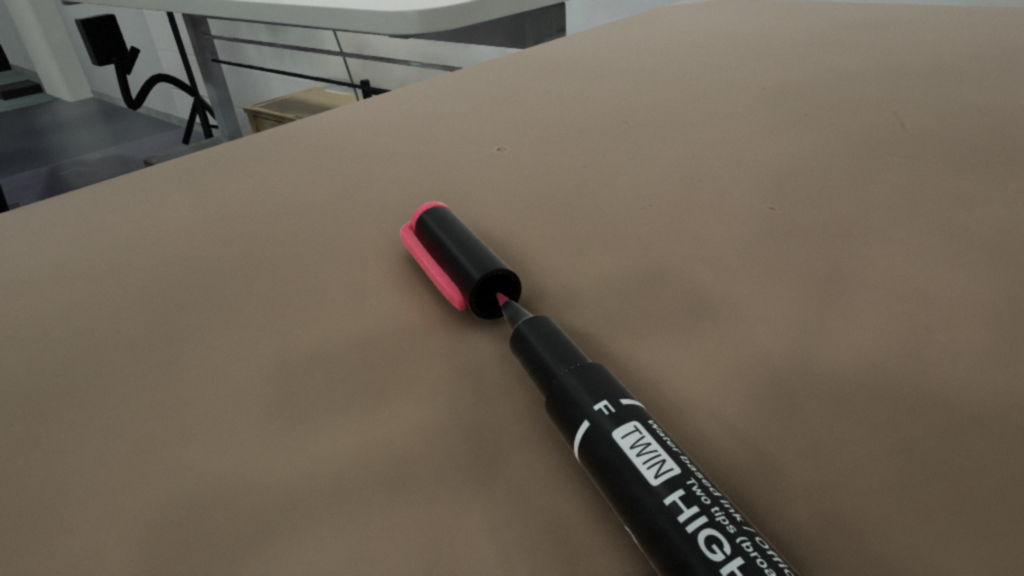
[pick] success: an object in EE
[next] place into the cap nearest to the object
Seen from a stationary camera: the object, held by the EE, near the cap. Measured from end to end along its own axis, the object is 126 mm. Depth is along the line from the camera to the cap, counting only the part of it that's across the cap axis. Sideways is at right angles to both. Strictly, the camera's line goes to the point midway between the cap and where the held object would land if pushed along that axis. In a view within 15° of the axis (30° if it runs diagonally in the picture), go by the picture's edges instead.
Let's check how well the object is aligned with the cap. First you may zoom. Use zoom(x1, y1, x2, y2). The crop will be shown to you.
zoom(410, 200, 590, 380)
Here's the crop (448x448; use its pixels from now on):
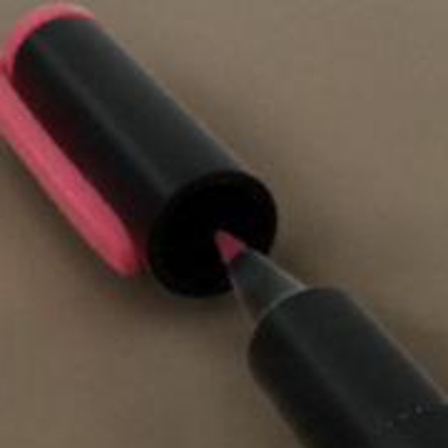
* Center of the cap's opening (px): (214, 236)
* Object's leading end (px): (218, 233)
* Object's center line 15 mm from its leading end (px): (303, 338)
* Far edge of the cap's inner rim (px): (245, 271)
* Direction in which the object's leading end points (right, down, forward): [-0.38, -0.43, 0.82]
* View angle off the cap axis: 37.7°
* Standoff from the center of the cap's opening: 3 mm
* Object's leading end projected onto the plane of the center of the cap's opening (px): (204, 217)
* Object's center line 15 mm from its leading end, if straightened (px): (315, 341)

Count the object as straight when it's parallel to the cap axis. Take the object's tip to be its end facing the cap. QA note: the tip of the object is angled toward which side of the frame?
Right

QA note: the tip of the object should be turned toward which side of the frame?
Left

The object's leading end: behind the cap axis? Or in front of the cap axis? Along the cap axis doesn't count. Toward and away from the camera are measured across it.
In front

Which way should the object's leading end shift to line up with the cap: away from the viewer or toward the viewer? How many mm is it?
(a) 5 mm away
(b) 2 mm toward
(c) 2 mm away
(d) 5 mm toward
c

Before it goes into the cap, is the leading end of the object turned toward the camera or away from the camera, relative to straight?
away

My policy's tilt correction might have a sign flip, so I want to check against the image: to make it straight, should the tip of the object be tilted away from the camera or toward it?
The tip should be tilted toward the camera.
